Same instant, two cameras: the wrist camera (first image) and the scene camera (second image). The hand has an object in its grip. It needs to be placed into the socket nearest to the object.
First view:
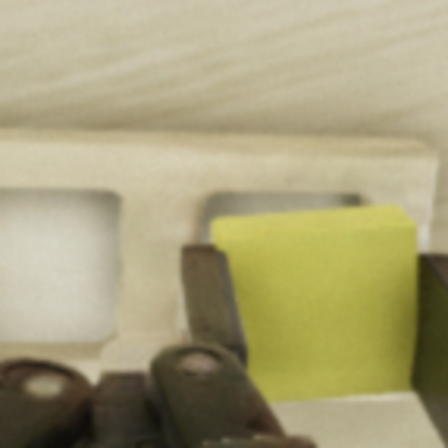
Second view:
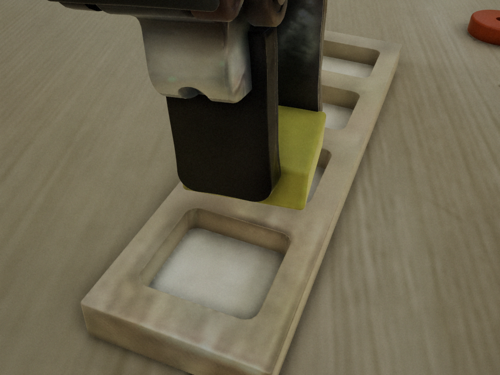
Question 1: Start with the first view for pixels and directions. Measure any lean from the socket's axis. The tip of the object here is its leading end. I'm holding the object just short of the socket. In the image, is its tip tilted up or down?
Up
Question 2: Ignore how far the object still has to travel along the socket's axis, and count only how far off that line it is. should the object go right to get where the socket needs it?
yes
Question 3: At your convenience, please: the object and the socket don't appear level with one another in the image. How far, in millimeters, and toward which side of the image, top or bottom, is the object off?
Toward the top, 9.0 mm
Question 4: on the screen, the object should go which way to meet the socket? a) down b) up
a
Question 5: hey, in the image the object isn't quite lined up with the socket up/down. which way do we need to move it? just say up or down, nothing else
down
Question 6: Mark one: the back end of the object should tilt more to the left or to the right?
right
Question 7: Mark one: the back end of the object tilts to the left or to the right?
left
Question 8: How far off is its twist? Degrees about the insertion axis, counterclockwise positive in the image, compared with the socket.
+7
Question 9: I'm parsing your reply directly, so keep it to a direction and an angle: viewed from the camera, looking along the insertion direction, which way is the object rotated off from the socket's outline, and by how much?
counterclockwise 7°
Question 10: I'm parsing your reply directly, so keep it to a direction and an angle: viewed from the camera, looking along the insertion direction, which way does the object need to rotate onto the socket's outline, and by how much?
clockwise 7°
